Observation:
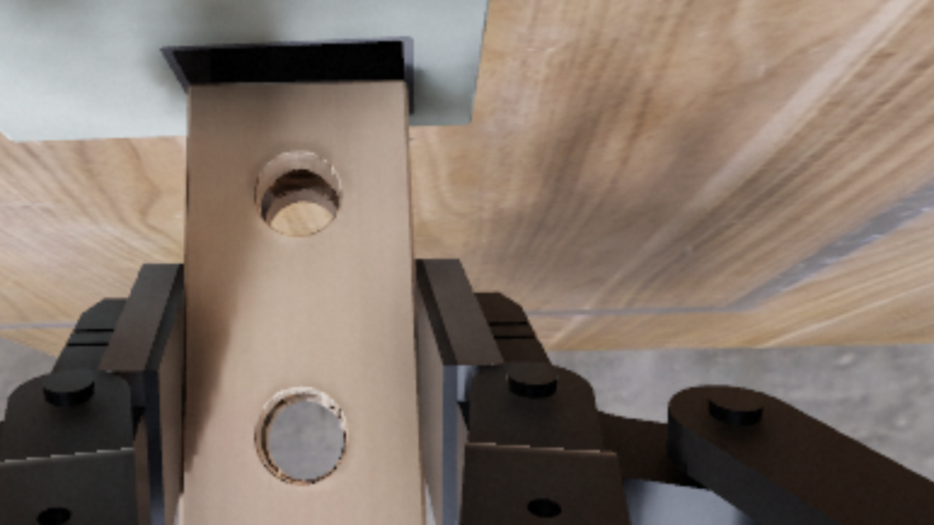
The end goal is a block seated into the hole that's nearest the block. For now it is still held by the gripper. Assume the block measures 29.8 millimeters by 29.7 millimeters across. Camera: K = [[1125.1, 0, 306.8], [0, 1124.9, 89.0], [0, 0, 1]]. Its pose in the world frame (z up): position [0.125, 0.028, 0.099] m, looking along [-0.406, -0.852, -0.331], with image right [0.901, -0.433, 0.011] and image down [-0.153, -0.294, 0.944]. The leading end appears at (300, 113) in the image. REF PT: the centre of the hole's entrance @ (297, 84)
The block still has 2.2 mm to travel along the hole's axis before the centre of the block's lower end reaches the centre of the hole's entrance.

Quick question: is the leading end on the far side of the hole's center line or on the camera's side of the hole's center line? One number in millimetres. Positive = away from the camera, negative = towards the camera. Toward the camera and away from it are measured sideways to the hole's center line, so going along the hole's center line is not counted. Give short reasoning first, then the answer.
Leading end at (300, 113), hole at (297, 84)
Gap along the axis ≈ 2.2 mm
Pushed straight in, it lands at (299, 98)
Its miss has a component of 14.6 px away from the camera
Scale that way ≈ 2.26 px/mm
Offset = 14.6 / 2.26 = 6.5 mm
Final answer: 6.5
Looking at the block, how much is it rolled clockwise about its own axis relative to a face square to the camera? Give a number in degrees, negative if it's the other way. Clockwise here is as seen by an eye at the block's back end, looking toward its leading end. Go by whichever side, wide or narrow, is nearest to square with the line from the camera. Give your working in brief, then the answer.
Across its leading end, its midline runs from (199, 115) to (400, 111)
Square to the camera, that would run from (199, 114) to (400, 111)
So it's rolled about 1° counterclockwise
Final answer: -1
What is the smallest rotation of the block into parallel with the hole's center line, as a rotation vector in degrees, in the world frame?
[-1, 0, 0]
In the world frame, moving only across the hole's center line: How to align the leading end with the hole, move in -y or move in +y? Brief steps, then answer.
Move right ≈ -0.3 mm, along [0.90, -0.44, 0.00]
Move away from the camera ≈ -6.5 mm, along [-0.44, -0.90, 0.00]
y: -0.3 × -0.44 + -6.5 × -0.9 = 6.0 mm
Final answer: +y
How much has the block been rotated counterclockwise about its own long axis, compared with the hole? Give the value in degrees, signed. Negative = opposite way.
-4
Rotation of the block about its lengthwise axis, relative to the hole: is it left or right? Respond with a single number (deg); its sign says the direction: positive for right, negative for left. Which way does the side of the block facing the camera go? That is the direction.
4
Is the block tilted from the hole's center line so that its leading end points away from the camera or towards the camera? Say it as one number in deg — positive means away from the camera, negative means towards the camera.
-1
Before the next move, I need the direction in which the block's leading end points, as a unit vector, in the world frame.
[0.00, 0.01, -1.00]
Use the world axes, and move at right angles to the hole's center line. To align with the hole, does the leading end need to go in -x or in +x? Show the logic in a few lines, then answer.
Move right ≈ -0.3 mm, along [0.90, -0.44, 0.00]
Move away from the camera ≈ -6.5 mm, along [-0.44, -0.90, 0.00]
x: -0.3 × 0.9 + -6.5 × -0.44 = 2.6 mm
Final answer: +x
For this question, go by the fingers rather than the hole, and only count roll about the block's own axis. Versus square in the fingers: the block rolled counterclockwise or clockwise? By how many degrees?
Counterclockwise, 1°
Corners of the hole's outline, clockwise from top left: (170, 50), (403, 40), (405, 113), (210, 120)
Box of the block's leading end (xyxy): [187, 78, 407, 142]
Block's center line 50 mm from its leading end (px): (304, 470)
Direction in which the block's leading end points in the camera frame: [-0.01, -0.95, 0.32]
